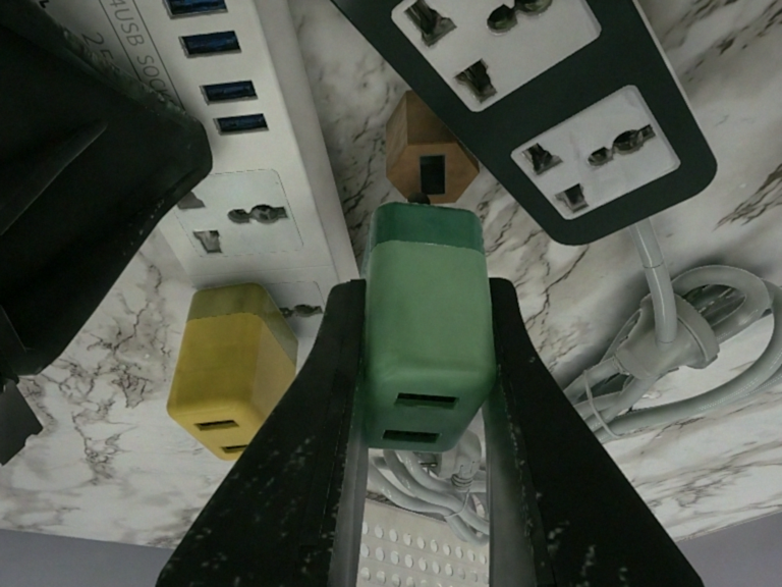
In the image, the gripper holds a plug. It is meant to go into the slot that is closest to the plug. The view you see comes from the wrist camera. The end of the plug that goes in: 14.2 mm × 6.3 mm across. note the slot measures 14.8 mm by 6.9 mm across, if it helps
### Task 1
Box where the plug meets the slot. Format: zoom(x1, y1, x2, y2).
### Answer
zoom(300, 80, 570, 350)
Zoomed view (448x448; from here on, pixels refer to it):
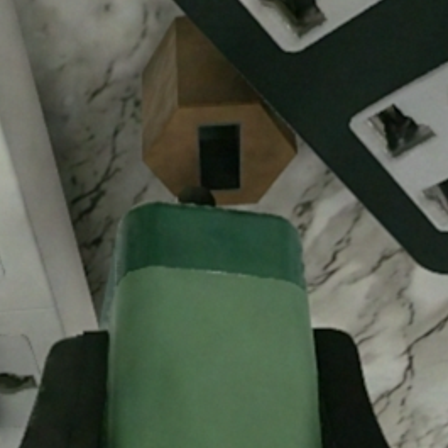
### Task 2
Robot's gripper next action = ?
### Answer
Turn the plug 13 degrees counterclockwise, as seen from its back end. Shift the plug 6 mm right. Then push it straight in.
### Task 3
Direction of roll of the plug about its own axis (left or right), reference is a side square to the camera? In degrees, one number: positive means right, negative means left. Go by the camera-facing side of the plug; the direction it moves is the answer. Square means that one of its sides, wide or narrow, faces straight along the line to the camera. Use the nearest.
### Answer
12
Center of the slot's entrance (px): [219, 158]
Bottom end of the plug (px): [188, 216]
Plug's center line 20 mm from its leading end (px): [190, 311]
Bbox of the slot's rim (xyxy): [198, 124, 240, 190]
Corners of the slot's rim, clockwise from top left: [198, 126], [240, 124], [239, 188], [200, 190]
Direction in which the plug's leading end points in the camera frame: [0.00, -0.81, 0.59]
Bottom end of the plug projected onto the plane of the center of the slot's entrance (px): [186, 161]
